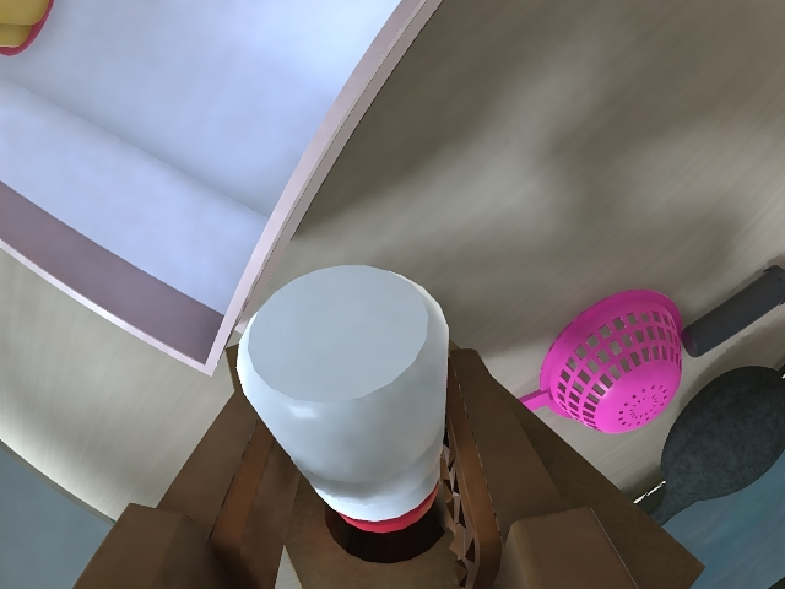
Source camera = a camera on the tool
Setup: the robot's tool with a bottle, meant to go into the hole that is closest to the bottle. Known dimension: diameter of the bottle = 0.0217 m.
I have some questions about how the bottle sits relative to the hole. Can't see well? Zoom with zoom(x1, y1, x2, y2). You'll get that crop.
zoom(190, 139, 640, 589)
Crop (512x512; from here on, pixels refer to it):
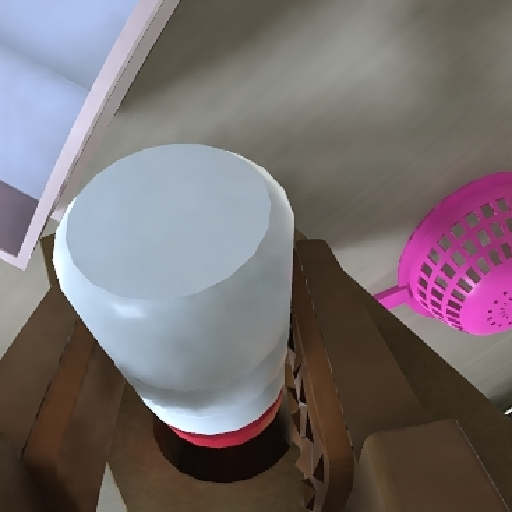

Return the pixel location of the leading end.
(219, 389)

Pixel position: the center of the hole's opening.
(224, 417)

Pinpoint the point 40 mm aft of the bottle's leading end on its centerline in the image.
(173, 239)

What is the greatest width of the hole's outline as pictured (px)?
146 px

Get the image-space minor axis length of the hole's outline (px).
122 px

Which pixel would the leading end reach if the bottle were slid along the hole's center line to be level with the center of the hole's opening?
(221, 402)

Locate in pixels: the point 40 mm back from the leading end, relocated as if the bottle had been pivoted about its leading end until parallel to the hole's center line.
(180, 184)

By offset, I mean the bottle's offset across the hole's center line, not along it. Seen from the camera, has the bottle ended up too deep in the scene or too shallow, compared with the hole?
Too deep

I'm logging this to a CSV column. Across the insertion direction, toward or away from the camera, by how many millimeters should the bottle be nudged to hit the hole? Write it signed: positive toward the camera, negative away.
3

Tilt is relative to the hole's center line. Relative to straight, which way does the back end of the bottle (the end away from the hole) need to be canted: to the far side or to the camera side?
Far side

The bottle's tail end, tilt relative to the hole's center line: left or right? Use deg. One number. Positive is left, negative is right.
+2
